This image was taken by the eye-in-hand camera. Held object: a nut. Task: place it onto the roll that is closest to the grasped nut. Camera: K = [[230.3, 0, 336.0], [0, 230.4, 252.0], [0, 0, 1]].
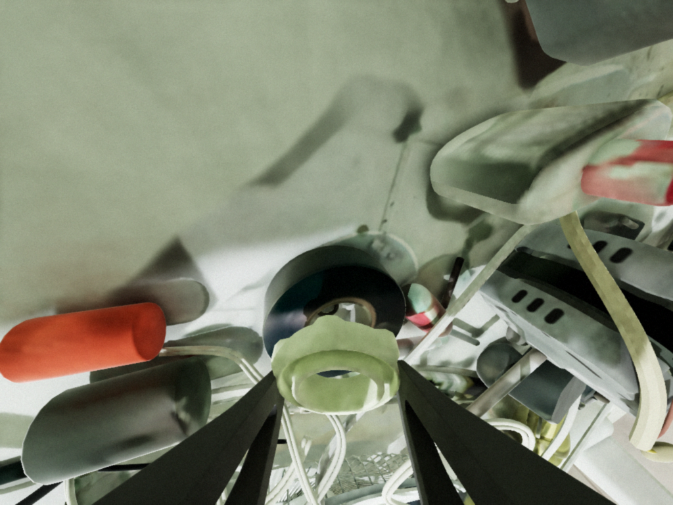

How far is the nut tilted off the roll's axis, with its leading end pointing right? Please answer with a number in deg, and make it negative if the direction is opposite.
15
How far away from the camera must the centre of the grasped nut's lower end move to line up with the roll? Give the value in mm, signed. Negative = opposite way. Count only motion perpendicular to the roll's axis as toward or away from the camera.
5.6
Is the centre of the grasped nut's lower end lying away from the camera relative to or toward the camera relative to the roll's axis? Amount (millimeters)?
Toward, 5.6 mm
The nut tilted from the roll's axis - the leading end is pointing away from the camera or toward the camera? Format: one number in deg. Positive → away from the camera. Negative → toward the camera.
-2
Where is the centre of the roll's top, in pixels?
(339, 329)
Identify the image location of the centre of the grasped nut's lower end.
(337, 358)
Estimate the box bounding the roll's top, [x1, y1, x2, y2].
[262, 265, 406, 378]
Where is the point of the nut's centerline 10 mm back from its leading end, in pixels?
(338, 381)
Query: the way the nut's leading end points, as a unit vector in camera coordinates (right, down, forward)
[0.00, -0.53, 0.85]
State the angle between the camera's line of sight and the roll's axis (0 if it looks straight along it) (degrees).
48 degrees
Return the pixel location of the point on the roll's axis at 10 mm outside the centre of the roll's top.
(344, 344)
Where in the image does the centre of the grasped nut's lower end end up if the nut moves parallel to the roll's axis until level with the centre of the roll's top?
(327, 325)
